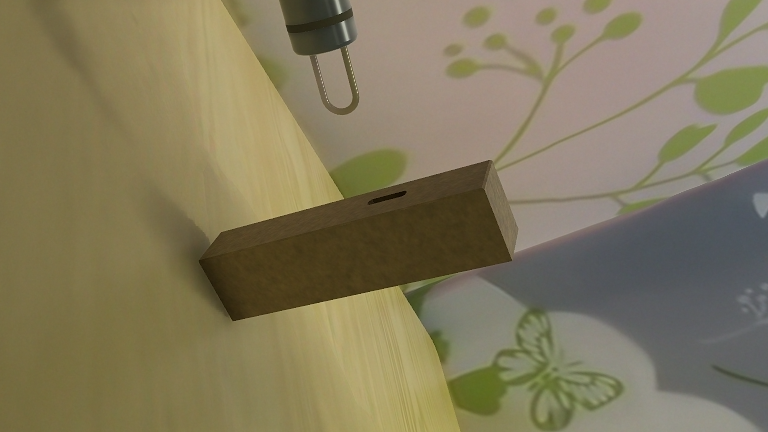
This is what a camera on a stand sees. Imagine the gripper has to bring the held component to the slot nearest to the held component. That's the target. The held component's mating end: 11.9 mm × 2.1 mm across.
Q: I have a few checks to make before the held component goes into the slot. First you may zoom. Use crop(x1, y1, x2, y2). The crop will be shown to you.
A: crop(220, 0, 530, 310)
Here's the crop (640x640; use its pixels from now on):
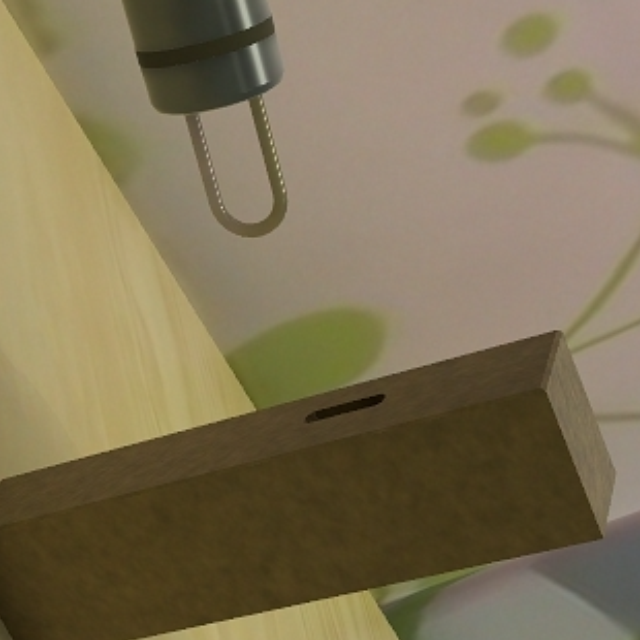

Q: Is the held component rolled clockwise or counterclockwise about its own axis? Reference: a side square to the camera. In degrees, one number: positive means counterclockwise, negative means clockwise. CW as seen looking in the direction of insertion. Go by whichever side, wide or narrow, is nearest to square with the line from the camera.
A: -22

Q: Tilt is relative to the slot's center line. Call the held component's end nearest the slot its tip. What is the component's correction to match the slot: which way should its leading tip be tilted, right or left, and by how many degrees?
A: Right, 9 degrees

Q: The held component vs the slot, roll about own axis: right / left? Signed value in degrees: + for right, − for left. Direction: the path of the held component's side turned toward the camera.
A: 0

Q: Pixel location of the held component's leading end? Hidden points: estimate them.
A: (257, 237)

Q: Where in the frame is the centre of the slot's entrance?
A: (344, 408)

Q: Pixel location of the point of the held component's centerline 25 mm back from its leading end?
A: (212, 65)

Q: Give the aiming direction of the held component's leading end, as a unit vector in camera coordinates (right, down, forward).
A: [0.23, 0.89, 0.39]

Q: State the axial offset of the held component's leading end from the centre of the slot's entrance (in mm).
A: 29.9 mm

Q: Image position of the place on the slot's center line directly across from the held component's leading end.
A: (265, 231)

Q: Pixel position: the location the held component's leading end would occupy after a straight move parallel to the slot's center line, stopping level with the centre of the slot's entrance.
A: (337, 414)

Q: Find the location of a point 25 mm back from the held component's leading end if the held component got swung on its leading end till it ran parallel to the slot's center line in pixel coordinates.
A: (184, 74)
